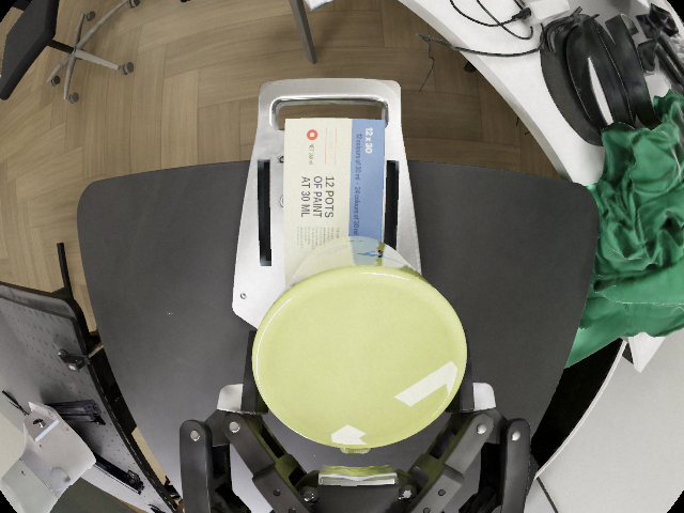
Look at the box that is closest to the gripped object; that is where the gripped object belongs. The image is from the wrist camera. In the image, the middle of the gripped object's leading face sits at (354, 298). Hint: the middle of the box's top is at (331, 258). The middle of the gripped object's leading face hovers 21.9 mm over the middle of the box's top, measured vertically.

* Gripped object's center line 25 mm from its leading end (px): (355, 311)
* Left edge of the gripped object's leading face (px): (291, 296)
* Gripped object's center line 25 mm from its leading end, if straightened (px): (355, 314)
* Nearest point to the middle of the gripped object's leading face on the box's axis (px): (330, 266)
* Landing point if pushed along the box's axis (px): (353, 287)

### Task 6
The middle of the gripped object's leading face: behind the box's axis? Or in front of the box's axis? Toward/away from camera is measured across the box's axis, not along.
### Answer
Behind

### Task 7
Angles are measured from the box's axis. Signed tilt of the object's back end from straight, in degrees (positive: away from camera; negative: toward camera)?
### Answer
-4°

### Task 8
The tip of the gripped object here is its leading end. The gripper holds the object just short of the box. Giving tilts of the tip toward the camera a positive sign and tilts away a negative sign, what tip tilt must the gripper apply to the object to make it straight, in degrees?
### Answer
+4°

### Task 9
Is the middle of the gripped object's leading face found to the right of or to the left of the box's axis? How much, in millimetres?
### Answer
16.9 mm right

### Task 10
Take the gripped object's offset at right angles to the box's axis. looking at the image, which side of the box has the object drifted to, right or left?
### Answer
right
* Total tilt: 4 degrees
